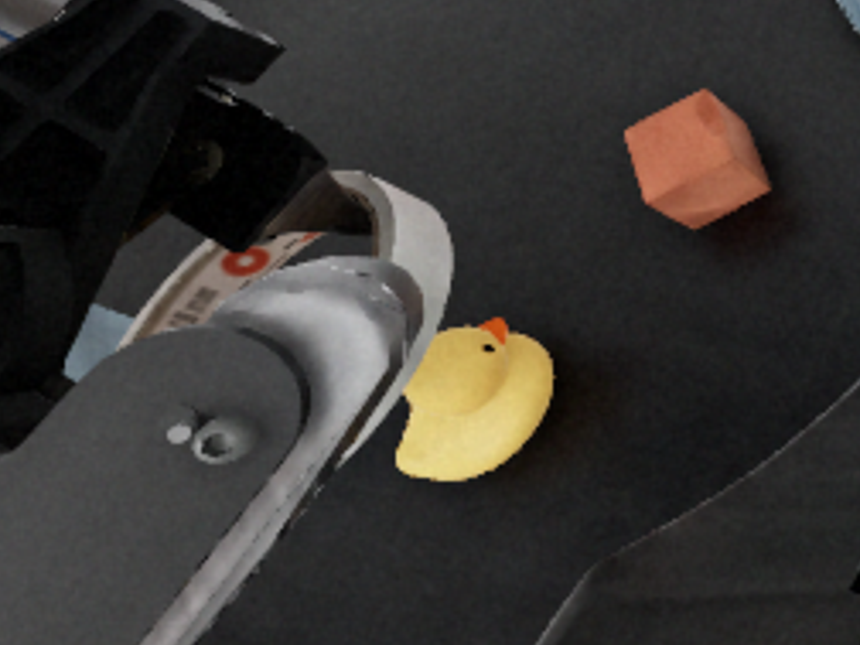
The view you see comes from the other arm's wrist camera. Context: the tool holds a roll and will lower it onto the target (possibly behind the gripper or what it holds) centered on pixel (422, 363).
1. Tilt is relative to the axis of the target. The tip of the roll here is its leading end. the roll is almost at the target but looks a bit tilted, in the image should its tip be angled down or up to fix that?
its tip should be angled up.
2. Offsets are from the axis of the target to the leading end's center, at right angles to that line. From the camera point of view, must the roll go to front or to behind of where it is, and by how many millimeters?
To behind, 2.1 mm
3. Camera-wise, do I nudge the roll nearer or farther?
farther
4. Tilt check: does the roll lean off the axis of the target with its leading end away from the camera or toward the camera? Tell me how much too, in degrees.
Toward, 8 deg
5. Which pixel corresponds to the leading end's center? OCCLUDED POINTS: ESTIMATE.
[311, 343]
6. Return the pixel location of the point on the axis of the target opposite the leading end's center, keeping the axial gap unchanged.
[308, 337]
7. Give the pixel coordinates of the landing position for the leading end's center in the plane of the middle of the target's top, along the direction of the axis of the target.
[426, 368]
